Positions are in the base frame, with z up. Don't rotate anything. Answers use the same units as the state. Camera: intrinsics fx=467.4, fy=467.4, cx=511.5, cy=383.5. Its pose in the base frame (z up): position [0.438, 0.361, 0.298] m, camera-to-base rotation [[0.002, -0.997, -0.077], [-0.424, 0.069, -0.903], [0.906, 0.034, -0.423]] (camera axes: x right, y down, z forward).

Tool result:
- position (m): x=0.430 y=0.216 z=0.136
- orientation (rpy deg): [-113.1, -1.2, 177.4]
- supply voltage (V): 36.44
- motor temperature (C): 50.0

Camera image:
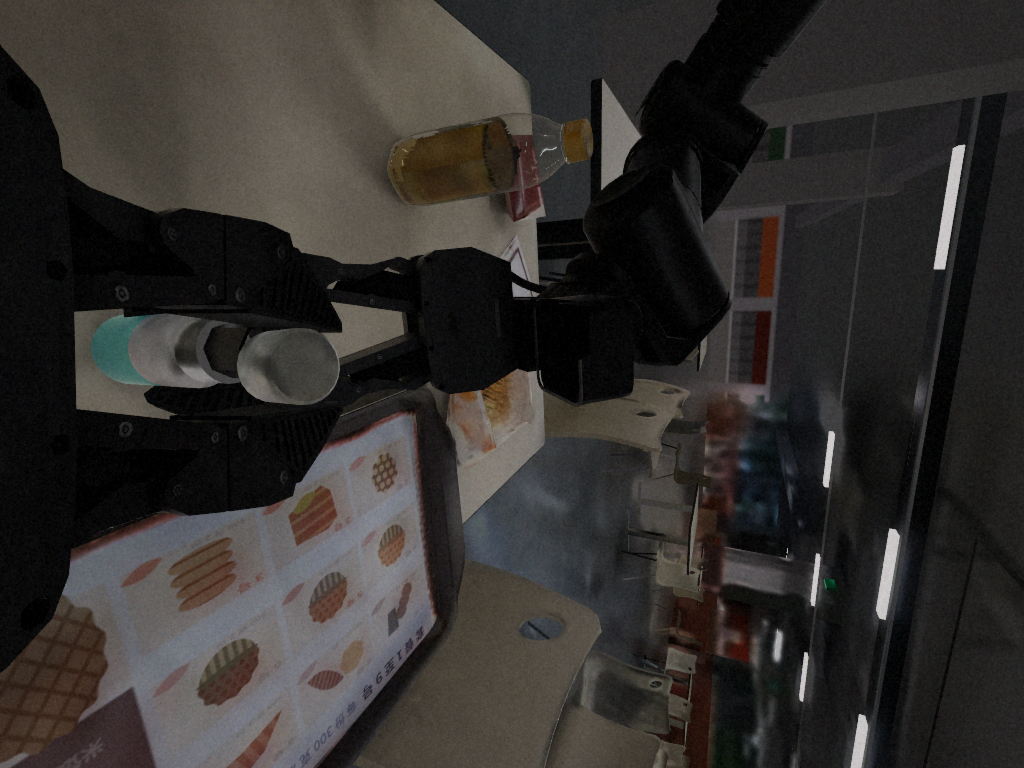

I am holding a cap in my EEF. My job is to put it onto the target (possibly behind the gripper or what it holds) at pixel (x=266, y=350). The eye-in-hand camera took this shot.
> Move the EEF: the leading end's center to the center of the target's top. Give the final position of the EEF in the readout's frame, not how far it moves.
x=0.437 y=0.216 z=0.131

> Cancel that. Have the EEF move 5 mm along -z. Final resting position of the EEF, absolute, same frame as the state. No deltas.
x=0.430 y=0.216 z=0.131
